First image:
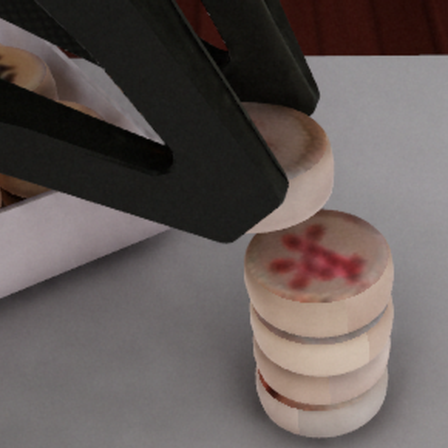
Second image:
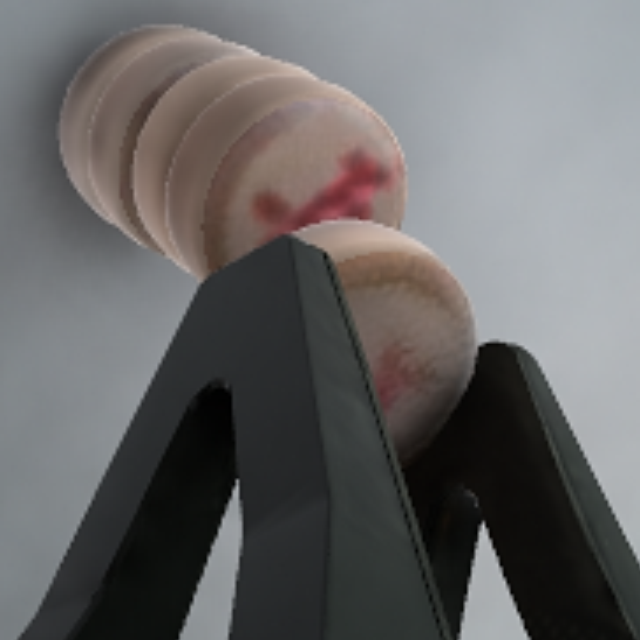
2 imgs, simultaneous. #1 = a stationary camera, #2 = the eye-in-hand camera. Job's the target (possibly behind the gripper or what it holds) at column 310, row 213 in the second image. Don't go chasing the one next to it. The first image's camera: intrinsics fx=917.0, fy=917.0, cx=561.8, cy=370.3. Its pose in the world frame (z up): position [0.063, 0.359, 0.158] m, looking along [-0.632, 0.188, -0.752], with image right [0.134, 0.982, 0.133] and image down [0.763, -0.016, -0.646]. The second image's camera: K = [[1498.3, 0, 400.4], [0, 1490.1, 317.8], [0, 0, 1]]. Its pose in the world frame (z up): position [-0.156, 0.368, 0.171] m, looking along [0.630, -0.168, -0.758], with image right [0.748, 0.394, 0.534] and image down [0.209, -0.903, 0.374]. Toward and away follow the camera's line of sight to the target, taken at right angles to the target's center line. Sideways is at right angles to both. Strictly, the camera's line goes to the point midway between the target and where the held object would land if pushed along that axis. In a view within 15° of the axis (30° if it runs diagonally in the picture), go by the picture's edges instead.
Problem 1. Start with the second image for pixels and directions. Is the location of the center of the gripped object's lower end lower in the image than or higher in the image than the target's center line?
lower
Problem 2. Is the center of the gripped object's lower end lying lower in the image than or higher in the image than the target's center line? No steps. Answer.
lower
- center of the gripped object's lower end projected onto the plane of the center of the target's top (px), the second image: (265, 292)
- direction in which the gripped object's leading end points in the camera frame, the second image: [-0.48, -0.37, 0.79]
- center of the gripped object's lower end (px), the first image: (255, 190)
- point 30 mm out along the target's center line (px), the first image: (305, 109)
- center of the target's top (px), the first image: (318, 251)
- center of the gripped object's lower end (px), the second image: (322, 336)
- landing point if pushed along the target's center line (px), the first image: (263, 245)
